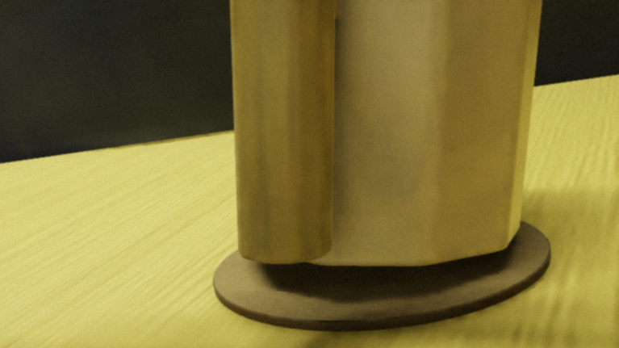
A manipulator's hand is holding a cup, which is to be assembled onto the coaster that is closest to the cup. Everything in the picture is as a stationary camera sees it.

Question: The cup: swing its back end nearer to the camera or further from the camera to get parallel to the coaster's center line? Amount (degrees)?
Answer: 4° nearer
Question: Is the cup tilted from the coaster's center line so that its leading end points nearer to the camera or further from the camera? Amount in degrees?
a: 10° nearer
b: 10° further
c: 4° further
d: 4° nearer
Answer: d
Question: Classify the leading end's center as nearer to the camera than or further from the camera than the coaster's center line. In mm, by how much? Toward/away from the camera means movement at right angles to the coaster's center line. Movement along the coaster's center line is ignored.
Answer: 0.5 mm nearer
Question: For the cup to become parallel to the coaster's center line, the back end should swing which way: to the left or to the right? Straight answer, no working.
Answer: left
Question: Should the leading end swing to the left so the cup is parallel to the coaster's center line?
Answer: no
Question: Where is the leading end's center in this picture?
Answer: [369, 230]
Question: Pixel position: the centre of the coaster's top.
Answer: [364, 254]
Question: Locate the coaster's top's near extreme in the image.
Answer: [370, 320]
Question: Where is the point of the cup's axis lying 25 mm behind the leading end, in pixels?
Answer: [371, 152]
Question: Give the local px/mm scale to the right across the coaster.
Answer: 3.3
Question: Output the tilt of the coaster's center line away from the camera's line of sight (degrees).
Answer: 70
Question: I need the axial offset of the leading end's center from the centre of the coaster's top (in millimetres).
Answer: 8.1
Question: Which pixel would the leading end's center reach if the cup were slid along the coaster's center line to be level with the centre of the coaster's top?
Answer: [371, 254]
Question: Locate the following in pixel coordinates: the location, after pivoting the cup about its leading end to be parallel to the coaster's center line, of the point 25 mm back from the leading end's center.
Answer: [361, 155]
